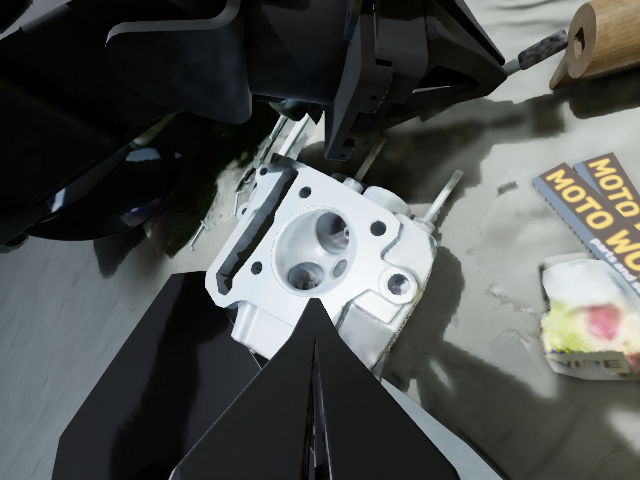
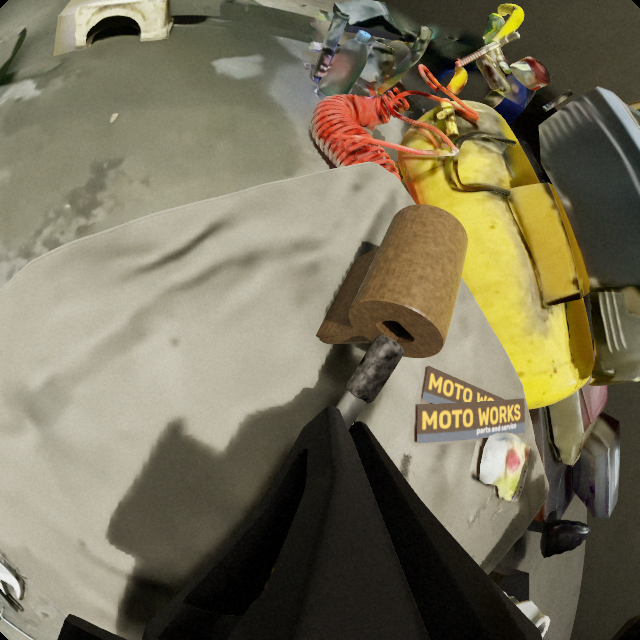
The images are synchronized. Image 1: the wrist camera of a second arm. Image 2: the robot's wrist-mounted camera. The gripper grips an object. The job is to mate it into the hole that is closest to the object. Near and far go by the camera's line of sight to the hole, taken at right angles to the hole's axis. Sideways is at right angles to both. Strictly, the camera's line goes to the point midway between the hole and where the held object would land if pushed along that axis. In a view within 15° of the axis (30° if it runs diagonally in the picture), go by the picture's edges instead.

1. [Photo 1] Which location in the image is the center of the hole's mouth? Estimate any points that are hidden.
[579, 43]
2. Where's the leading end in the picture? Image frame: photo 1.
[567, 36]
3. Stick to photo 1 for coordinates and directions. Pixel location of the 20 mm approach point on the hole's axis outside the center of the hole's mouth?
[530, 59]
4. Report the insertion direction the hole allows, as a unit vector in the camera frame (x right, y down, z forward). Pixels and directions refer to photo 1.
[0.89, -0.09, -0.45]
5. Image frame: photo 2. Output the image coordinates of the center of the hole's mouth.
[394, 332]
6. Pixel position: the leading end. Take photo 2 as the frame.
[393, 340]
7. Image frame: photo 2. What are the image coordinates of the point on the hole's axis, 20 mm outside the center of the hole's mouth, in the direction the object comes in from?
[372, 387]
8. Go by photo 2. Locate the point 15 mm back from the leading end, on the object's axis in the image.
[366, 383]
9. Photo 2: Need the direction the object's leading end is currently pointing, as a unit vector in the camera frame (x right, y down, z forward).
[0.55, -0.84, 0.05]
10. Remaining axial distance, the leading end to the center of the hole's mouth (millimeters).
6 mm
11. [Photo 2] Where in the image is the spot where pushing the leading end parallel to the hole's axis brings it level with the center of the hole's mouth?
[399, 325]
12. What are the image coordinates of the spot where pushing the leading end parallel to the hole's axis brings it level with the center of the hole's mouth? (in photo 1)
[582, 31]
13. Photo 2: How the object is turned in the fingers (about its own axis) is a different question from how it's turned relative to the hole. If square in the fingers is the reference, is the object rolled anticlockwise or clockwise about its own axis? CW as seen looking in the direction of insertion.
clockwise
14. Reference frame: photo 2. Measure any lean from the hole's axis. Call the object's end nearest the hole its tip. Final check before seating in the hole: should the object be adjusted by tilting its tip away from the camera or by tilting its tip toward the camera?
It should be adjusted by tilting its tip 20° away from the camera.
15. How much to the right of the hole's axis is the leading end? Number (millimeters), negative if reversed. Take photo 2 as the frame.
0
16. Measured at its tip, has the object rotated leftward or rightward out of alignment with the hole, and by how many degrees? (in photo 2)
Rightward, 11°
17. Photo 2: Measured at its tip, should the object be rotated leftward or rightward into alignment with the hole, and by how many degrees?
Leftward, 11°
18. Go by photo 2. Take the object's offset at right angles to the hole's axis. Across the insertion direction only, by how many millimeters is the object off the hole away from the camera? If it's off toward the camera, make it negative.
-5 mm
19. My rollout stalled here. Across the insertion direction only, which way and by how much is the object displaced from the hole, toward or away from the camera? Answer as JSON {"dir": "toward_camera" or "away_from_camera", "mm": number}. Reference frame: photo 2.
{"dir": "toward_camera", "mm": 5}
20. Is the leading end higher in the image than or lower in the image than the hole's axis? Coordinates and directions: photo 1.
higher
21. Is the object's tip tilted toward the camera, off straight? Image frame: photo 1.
Yes.
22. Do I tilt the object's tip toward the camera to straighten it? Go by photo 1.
No.
